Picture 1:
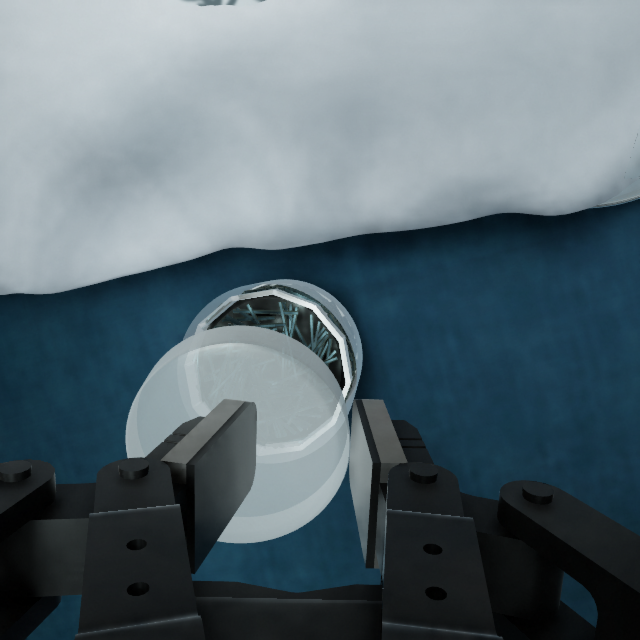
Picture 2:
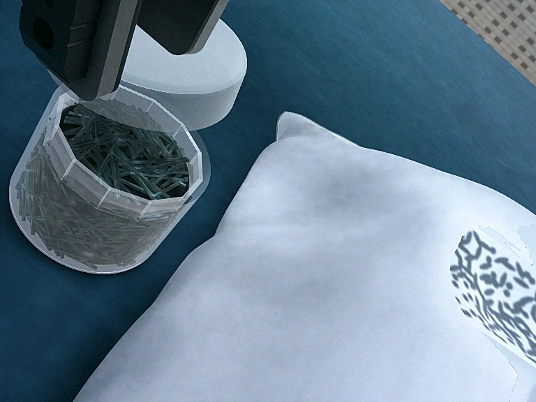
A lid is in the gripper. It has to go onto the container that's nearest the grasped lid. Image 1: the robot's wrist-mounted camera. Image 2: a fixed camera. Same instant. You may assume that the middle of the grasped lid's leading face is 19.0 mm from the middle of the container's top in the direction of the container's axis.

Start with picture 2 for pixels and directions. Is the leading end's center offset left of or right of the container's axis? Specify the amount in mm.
8.4 mm left
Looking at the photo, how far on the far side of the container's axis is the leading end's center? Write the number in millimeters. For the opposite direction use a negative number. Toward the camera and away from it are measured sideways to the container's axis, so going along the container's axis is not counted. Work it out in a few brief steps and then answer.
Picture 2: leading end at [144, 68], container at [134, 140]
Picture 1: leading end at [242, 425], container at [266, 374]
Let g be the gap along the axis, d the offset away from picture 2's camera, and s the offset to the right in picture 2
s ≈ -8.4 mm
In picture 2 it looks 18.6 mm out along the axis: 0.78 g + 0.62 d + 0.02 s = 18.6
In picture 1 it looks 13.4 mm out along the axis: 0.26 g + 0.9 d - 0.34 s = 13.4
Solving: g = 19.1 mm, d = 6.2 mm
Answer: 6.2
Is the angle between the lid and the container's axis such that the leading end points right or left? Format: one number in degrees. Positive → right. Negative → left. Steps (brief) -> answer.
Leading end at [144, 68]
10 mm back along its center line: [152, 38]
If it were straight, that would be at [160, 41]
The difference has a component of 9.0 px left
At about 3.84 px/mm, that's 9.0 / 3.84 = 2.3 mm
Its rear end leans asin(2.3 / 10) = 13° that way, so its leading end points right
Answer: 13
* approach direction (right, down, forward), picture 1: [0.11, -0.09, 0.99]
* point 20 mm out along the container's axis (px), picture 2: [165, 93]
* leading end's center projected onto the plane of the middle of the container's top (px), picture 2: [116, 114]
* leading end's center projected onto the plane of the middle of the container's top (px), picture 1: [257, 408]
